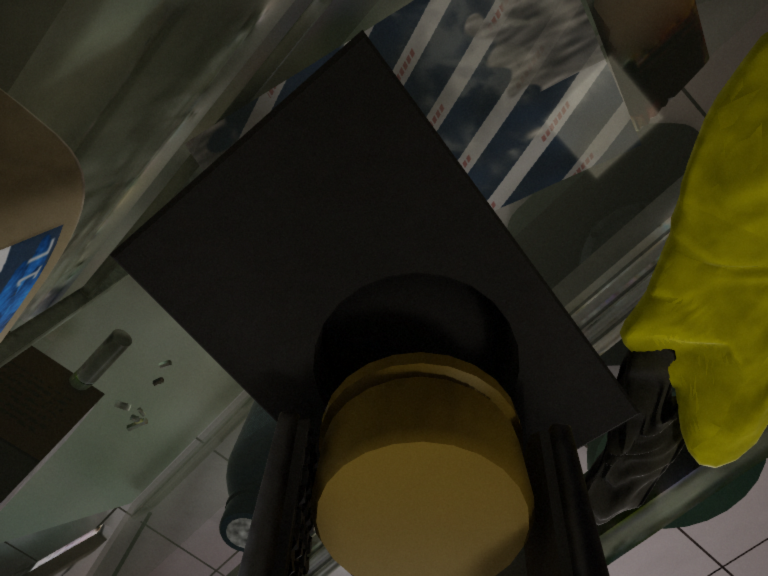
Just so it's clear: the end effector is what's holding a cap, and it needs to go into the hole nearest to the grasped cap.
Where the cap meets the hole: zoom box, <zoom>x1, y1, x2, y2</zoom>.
<zoom>150, 136, 590, 576</zoom>
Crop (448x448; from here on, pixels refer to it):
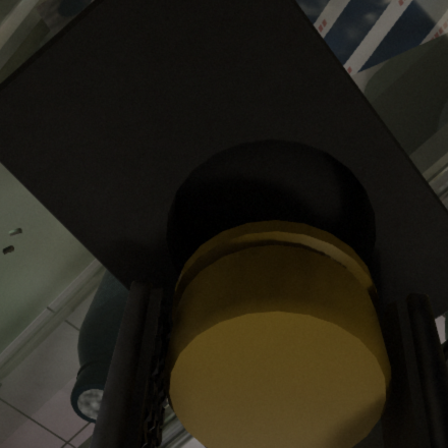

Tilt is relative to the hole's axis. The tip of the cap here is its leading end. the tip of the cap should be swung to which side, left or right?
left

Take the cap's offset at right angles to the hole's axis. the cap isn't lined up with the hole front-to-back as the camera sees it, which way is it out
back, away from the camera

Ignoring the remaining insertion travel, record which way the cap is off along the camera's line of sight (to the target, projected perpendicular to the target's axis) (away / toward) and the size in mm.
Away, 15 mm

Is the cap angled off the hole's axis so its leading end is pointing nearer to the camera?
Yes

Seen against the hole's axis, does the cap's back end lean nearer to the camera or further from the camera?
Further

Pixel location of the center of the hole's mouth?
(270, 238)

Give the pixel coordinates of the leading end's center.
(274, 306)

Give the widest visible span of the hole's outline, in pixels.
210 px

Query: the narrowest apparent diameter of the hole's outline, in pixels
185 px

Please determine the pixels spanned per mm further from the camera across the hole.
3.9

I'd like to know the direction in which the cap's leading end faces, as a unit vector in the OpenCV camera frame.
[0.05, -0.42, 0.91]

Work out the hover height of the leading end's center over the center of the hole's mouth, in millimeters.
5 mm

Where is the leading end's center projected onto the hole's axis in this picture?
(271, 250)

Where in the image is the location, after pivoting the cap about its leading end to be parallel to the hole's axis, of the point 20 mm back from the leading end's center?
(278, 370)

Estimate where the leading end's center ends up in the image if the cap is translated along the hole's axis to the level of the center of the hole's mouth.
(273, 292)
